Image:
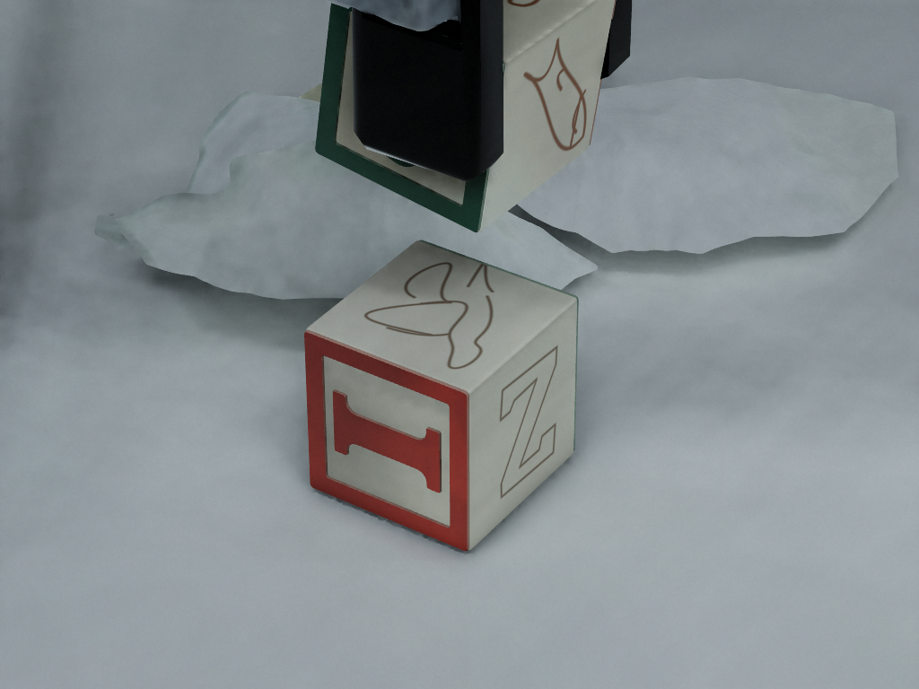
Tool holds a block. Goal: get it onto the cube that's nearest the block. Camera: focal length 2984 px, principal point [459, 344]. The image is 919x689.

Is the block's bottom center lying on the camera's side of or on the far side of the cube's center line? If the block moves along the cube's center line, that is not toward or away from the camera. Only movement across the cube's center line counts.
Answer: Far side

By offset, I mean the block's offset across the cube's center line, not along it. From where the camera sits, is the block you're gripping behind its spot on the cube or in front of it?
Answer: Behind

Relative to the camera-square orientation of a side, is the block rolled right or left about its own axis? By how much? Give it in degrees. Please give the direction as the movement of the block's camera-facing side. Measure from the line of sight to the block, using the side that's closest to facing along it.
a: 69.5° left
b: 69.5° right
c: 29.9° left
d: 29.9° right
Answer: c

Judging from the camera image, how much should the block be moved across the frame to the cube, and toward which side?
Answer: 1.8 mm toward the left

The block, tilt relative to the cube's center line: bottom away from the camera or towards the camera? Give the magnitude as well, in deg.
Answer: Away, 3.6°

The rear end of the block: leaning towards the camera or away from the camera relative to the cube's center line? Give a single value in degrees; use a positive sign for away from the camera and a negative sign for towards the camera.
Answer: -3.6

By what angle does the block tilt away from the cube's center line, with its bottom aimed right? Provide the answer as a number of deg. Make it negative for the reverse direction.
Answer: -7.0

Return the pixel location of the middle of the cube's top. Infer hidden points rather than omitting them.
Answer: [442, 312]

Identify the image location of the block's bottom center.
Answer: [453, 150]

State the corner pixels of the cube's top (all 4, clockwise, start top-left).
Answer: [301, 329], [418, 236], [581, 295], [468, 394]

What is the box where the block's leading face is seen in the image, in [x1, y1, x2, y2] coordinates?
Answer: [313, 71, 590, 235]

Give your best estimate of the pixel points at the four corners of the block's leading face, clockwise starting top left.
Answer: [313, 152], [430, 71], [590, 148], [478, 235]

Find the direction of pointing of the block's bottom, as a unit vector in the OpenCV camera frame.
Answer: [-0.12, 0.78, 0.61]

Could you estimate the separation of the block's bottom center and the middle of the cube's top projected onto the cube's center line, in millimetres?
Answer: 21.6 mm

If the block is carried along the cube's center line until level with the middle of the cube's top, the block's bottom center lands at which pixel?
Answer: [454, 271]
